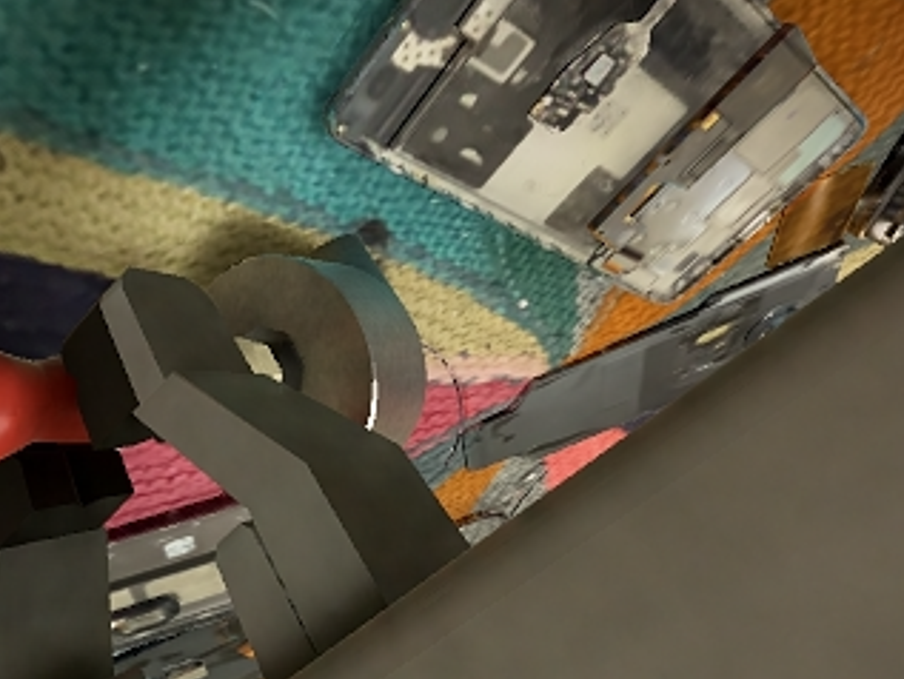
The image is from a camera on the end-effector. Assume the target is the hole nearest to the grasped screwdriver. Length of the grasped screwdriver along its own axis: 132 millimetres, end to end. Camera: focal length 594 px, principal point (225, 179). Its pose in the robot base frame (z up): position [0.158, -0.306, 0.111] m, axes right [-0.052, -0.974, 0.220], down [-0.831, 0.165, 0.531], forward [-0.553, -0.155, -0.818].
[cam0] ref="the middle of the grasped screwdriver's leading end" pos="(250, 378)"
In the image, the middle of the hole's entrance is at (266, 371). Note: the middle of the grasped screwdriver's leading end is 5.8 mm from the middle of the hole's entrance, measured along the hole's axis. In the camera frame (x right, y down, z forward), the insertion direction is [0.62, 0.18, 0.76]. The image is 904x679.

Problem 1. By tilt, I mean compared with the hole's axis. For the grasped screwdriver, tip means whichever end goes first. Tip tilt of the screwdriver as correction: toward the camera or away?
As correction, the tip should be tilted 3° toward the camera.
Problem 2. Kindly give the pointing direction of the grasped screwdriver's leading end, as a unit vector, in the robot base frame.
[-0.63, -0.66, -0.41]
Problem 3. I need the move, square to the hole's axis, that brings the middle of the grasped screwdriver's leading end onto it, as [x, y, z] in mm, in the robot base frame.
[0.7, -0.2, -0.7]
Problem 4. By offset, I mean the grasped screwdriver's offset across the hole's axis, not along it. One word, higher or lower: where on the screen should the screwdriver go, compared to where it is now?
higher
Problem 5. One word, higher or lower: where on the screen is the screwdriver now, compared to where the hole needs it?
lower
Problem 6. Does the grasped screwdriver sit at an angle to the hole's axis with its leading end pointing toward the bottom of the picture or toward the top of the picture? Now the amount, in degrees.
1° down
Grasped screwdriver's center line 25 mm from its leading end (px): (169, 386)
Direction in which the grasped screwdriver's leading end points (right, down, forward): [0.58, 0.20, 0.79]
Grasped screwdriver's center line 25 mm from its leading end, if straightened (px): (164, 389)
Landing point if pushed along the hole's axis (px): (266, 376)
